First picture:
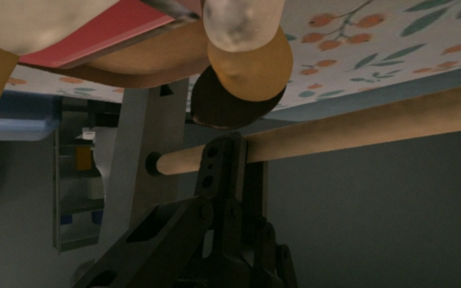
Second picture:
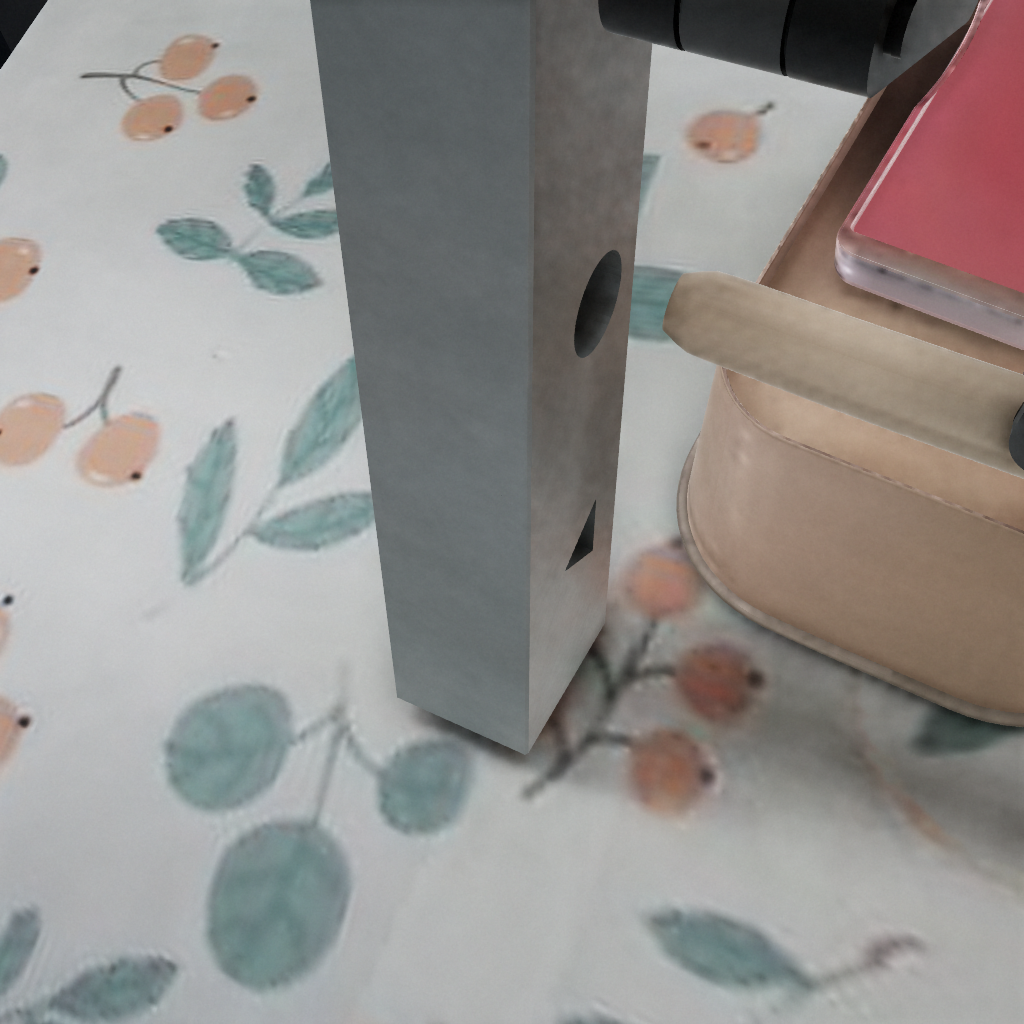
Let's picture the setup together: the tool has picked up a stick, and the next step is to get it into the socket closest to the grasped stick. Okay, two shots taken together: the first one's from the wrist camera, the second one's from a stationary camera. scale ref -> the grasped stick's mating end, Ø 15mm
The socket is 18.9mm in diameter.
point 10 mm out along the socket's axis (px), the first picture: [164, 163]
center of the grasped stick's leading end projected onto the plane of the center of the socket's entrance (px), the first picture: [151, 166]
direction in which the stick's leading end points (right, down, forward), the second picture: [-0.90, -0.37, 0.23]
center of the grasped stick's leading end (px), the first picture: [162, 165]
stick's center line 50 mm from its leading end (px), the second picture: [968, 406]
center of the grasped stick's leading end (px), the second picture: [674, 302]

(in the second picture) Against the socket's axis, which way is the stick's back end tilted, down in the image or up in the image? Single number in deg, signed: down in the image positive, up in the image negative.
2

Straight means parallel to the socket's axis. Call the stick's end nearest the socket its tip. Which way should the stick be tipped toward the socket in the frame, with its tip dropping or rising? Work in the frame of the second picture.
dropping
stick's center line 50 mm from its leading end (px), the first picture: [216, 154]
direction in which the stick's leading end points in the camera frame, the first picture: [-0.80, 0.18, 0.58]
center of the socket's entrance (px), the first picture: [155, 164]

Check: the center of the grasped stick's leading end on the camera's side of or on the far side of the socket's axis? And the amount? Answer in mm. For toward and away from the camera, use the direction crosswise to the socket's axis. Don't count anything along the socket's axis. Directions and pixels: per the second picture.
far side, 1.6 mm

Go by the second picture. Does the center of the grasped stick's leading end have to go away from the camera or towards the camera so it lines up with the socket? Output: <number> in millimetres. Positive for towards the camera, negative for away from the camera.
1.6
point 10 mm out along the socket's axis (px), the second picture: [652, 321]
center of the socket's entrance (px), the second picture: [598, 304]
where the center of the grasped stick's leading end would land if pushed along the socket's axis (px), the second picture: [608, 281]

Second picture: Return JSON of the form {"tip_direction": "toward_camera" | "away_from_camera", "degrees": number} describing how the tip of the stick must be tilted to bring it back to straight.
{"tip_direction": "away_from_camera", "degrees": 5}

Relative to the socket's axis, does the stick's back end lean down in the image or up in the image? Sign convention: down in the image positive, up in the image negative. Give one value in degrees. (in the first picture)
-5

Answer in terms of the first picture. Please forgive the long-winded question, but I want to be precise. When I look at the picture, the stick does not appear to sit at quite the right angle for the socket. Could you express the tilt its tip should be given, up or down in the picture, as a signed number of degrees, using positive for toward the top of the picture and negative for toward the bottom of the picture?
+5°

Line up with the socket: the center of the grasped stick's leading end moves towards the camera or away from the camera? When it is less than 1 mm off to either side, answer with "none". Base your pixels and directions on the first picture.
away

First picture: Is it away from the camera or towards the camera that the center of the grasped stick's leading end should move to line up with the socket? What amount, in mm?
away, 4.3 mm
